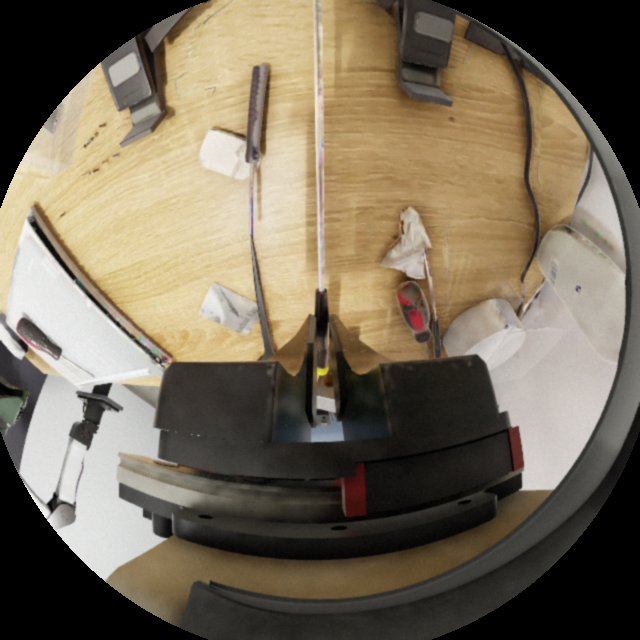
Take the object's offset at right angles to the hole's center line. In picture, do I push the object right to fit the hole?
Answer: Yes

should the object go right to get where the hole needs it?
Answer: yes

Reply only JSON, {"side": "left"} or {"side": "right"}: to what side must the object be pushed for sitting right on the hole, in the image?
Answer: {"side": "right"}

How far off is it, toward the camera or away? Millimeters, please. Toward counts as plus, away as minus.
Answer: -5.9 mm

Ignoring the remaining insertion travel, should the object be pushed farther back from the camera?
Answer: No.

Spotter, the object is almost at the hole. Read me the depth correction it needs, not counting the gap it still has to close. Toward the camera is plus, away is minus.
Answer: +5.9 mm
